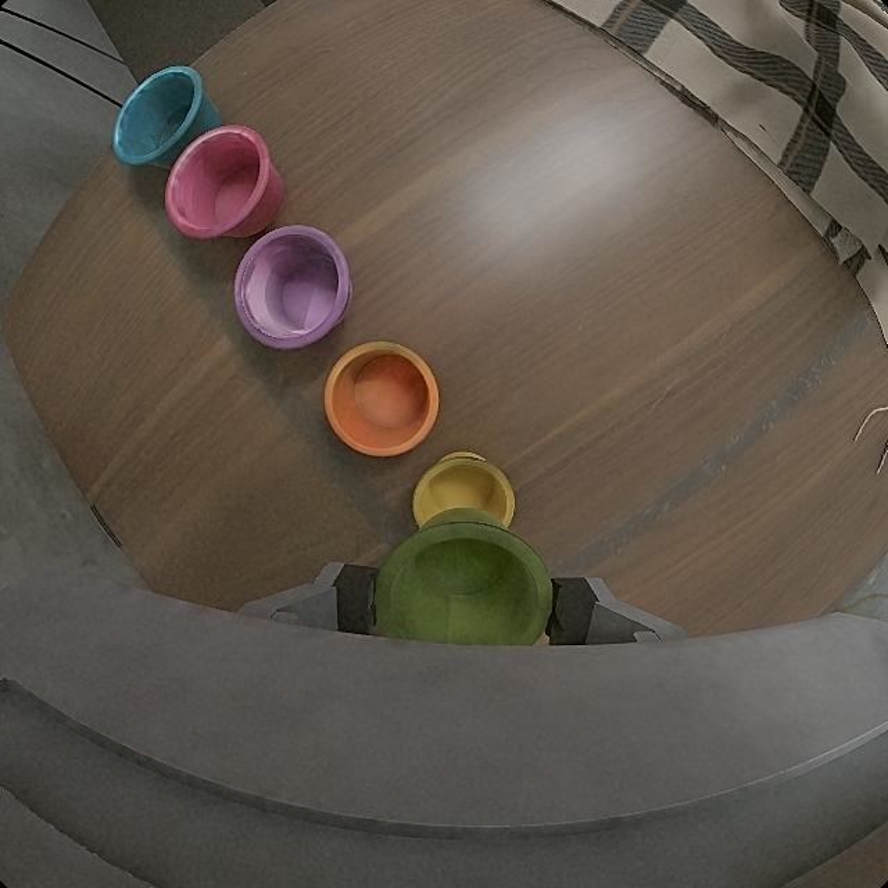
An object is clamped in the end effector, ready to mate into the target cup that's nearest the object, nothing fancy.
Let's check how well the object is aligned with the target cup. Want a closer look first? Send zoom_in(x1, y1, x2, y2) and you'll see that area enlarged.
zoom_in(250, 350, 610, 710)
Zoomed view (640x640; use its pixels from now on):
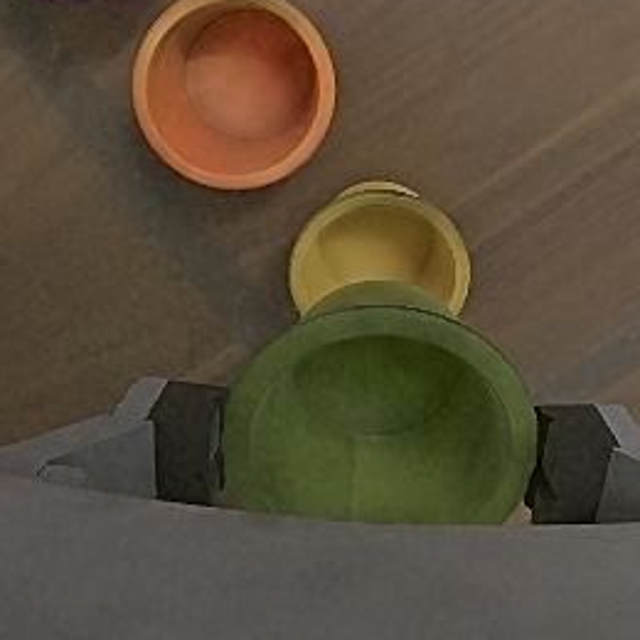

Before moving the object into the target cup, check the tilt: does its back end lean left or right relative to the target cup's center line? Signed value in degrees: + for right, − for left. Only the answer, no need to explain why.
-1

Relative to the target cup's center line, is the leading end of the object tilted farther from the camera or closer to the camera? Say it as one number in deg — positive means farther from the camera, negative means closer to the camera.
5

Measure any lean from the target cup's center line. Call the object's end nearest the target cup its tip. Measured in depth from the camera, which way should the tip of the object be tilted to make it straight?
Toward the camera

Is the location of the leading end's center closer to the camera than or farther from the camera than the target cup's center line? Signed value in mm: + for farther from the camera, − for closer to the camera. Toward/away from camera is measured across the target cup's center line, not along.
-14.8
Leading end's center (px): [379, 363]
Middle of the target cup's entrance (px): [379, 279]
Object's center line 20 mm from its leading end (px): [379, 408]
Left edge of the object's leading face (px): [289, 366]
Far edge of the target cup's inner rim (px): [381, 346]
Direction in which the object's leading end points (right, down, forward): [0.04, -0.15, 0.99]
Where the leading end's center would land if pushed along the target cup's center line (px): [375, 233]
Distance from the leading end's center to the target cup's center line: 14.8 mm
